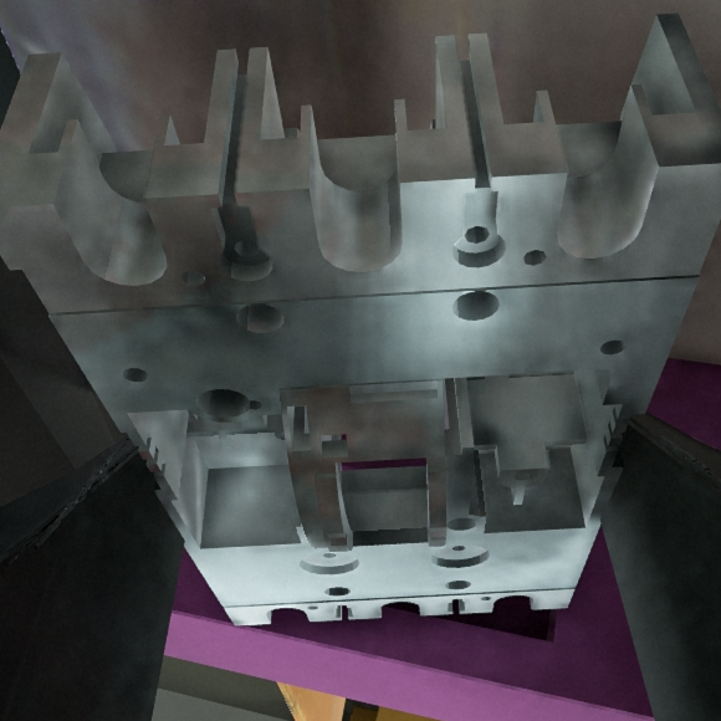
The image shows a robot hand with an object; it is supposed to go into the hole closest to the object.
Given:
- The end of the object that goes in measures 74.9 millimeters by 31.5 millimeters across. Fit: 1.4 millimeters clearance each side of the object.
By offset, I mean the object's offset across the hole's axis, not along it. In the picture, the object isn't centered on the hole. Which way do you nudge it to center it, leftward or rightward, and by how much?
Rightward, 0.8 mm
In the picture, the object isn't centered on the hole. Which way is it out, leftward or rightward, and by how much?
Leftward, 0.8 mm
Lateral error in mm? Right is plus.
-0.8 mm
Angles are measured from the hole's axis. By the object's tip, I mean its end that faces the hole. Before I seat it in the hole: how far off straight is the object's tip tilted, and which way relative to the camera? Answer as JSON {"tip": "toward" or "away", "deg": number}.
{"tip": "away", "deg": 4}
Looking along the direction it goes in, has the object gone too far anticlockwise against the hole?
Yes
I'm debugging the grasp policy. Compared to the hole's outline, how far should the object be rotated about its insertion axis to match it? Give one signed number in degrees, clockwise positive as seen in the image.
16°
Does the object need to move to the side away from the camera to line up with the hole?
Yes
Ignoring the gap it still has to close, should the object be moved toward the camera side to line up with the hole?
No
